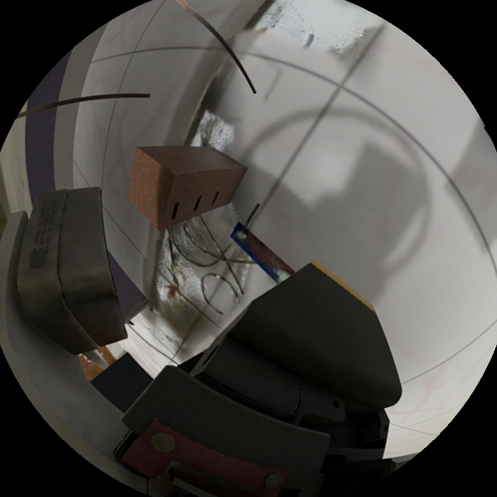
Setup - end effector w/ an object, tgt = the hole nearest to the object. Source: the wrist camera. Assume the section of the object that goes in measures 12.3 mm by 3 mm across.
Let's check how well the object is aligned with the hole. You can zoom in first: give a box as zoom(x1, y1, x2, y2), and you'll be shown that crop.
zoom(170, 160, 310, 300)
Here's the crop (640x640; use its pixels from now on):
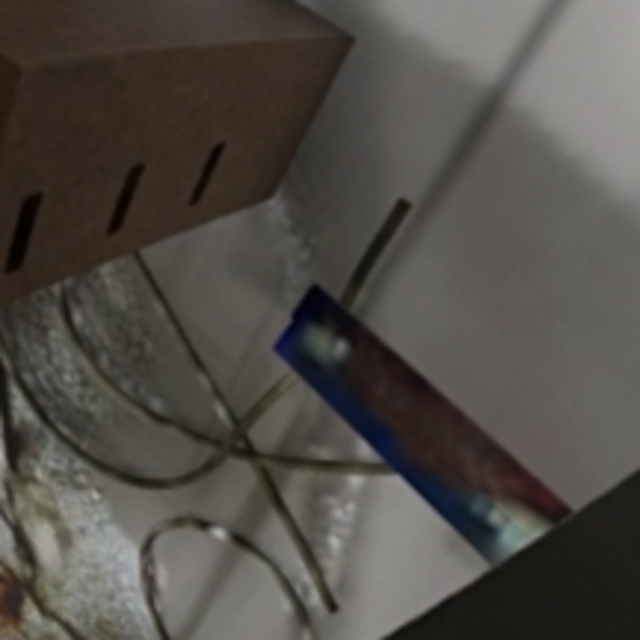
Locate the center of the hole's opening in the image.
(124, 199)
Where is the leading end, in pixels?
(294, 315)
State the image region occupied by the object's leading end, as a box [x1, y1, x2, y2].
[268, 283, 319, 346]
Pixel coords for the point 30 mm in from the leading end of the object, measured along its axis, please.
(455, 466)
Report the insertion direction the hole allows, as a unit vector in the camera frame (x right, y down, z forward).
[-0.78, -0.62, 0.12]
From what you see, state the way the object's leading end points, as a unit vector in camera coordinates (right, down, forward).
[-0.70, -0.67, 0.26]
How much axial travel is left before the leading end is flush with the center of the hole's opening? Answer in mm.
32.1 mm
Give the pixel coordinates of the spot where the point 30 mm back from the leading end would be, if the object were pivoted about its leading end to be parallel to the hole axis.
(469, 452)
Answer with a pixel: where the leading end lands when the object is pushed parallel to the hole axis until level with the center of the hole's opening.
(128, 187)
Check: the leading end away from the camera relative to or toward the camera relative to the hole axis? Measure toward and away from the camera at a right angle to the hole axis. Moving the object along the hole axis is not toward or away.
Toward
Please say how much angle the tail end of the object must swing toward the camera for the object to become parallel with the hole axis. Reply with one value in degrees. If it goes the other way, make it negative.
-8
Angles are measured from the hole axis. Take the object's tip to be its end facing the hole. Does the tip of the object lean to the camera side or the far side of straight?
It leans to the far side, by 8°.
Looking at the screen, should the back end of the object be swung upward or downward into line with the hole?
upward
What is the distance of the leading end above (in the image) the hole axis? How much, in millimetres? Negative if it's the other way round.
1.8
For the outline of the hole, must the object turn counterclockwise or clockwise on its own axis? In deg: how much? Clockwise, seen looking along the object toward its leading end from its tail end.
Counterclockwise, 15°
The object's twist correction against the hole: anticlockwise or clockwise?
The twist correction is anticlockwise.
